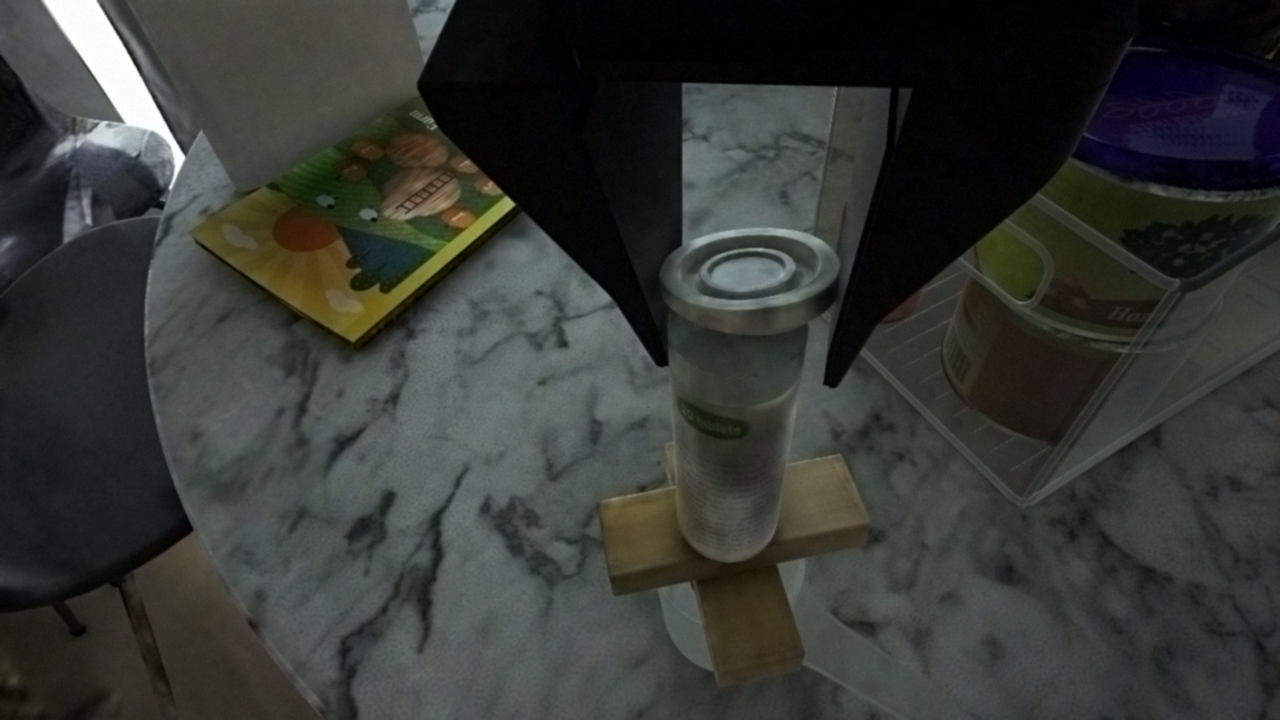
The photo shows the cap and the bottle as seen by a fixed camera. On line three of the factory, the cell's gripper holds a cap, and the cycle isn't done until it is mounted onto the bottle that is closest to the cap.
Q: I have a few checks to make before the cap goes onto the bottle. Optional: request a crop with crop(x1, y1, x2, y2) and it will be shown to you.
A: crop(640, 220, 930, 510)
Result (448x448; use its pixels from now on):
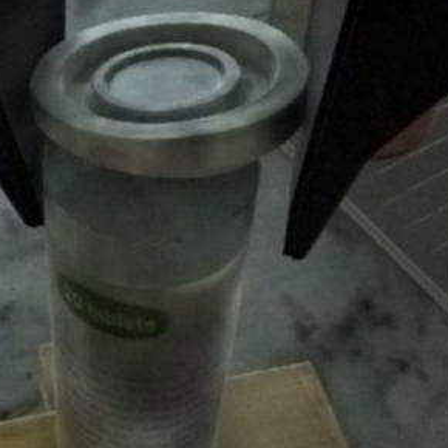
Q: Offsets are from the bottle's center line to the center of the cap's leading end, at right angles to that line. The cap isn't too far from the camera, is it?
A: Yes, it is.
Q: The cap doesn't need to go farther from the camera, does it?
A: No, it doesn't.
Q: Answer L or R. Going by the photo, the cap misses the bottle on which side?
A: R
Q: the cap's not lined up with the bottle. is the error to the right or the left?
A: to the right
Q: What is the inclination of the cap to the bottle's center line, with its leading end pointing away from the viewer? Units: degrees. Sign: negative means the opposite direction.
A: -12.5
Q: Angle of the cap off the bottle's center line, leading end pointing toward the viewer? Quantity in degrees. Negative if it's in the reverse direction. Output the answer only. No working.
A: 12.5
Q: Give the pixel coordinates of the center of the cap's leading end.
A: (167, 114)
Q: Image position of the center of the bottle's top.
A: (150, 159)
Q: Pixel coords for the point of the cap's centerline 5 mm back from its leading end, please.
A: (168, 80)
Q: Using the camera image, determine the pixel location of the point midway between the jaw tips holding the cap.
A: (158, 204)
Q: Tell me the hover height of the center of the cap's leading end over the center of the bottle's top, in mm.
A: 5.0
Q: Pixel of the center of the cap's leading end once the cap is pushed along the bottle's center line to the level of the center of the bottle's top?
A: (165, 142)
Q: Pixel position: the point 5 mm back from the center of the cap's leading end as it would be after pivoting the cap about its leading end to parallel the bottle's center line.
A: (169, 86)
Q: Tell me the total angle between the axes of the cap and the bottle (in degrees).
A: 12.6
